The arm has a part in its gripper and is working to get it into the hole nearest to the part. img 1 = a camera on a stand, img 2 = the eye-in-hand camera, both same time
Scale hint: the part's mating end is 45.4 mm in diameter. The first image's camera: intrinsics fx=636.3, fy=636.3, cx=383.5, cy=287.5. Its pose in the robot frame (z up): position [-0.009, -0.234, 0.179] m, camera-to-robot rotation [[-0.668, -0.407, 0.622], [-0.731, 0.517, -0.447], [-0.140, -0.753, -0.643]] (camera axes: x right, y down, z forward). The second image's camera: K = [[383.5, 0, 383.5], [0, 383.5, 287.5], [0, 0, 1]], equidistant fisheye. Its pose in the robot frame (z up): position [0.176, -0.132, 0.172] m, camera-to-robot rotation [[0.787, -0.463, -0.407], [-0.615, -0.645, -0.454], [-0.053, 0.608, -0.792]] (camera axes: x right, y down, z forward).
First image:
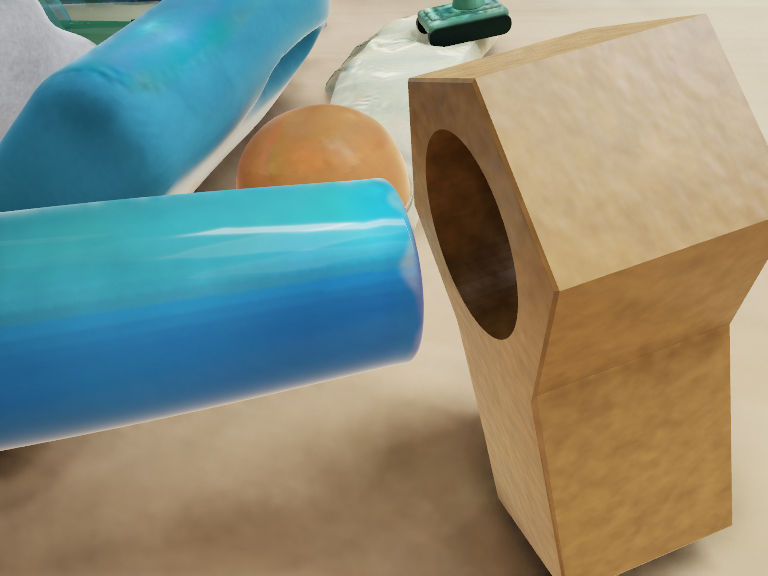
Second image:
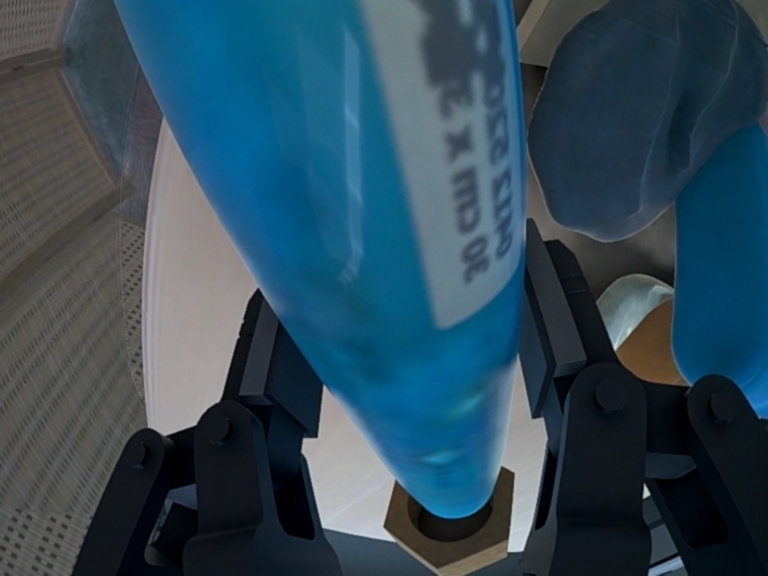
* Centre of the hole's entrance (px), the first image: [466, 236]
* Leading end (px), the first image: [394, 270]
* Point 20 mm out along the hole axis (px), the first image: [383, 263]
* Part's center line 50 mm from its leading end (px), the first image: [172, 305]
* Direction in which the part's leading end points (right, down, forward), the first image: [0.96, -0.15, 0.24]
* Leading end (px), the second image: [454, 479]
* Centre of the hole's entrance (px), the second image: [450, 501]
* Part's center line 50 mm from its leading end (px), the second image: [447, 452]
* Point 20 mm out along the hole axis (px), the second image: [446, 489]
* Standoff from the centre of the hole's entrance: 16.7 mm
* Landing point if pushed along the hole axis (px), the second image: [457, 491]
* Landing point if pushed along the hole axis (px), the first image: [460, 249]

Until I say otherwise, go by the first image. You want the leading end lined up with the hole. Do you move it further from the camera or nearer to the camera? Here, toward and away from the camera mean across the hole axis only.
Nearer

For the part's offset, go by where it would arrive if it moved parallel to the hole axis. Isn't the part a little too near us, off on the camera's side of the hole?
No

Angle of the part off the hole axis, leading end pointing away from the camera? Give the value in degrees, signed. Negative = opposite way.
4.9

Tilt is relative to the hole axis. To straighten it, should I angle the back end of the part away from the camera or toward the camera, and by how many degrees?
Away from the camera, 4.9 degrees

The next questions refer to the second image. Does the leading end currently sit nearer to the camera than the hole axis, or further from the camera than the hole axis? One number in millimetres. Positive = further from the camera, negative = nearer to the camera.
5.3

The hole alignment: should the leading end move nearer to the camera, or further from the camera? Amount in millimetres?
Nearer, 5.3 mm
